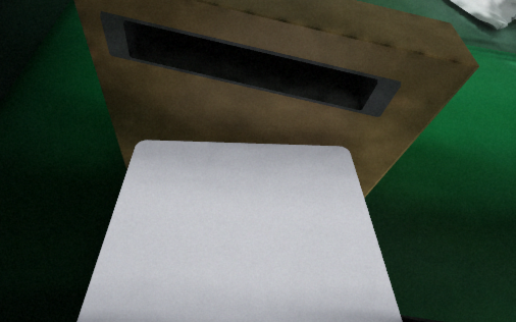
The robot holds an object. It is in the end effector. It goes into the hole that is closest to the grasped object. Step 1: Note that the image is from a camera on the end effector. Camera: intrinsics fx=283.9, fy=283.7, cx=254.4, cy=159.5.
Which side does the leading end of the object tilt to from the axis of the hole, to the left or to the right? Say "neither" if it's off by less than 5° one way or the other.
Left

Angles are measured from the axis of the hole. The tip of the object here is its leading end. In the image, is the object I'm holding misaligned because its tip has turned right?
No

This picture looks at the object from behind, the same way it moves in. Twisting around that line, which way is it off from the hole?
Counterclockwise.

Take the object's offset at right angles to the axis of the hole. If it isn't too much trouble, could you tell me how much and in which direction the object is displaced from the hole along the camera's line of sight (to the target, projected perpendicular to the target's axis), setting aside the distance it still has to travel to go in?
26.0 mm away from the camera

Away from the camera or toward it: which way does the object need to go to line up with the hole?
toward

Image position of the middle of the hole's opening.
(249, 68)

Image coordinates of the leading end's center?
(244, 151)

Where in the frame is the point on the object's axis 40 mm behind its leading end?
(244, 277)

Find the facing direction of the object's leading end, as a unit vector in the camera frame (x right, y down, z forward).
[-0.02, -0.77, 0.63]

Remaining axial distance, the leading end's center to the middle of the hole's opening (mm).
7.4 mm

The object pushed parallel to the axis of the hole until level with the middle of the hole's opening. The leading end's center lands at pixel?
(248, 136)
